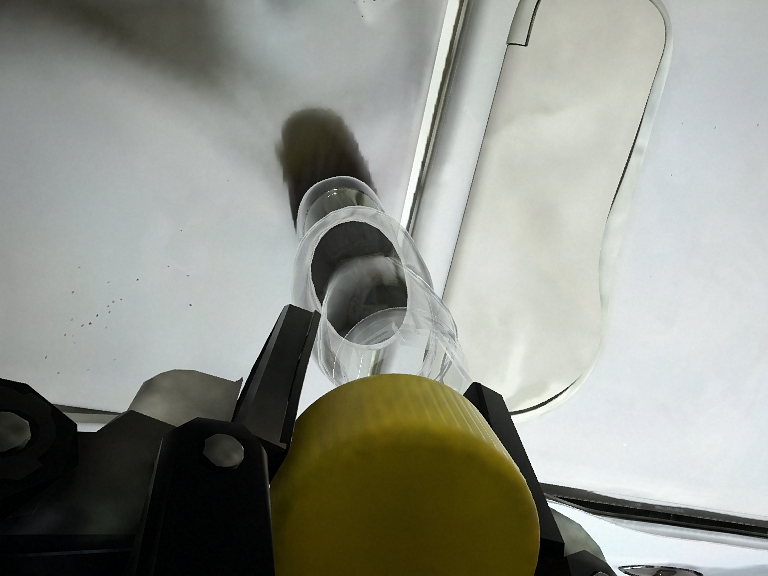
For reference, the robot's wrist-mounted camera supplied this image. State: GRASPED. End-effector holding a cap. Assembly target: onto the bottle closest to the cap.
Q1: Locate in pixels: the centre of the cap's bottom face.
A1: (388, 480)

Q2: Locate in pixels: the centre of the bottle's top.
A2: (413, 402)

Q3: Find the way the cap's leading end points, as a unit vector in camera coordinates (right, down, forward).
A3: [-0.13, -0.20, 0.97]

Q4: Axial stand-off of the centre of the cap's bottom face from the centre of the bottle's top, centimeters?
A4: 3.05 cm

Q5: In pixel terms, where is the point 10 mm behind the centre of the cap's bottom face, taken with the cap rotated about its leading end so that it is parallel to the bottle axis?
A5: (398, 525)

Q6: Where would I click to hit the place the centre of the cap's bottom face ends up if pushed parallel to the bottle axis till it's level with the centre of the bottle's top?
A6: (368, 396)

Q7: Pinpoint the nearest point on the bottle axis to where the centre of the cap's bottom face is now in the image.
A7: (449, 487)

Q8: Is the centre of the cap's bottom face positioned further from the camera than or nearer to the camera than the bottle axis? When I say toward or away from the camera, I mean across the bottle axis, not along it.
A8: nearer

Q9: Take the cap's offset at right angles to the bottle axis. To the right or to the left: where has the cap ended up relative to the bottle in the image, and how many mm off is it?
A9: To the left, 8.6 mm

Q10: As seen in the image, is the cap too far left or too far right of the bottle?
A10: Too far left
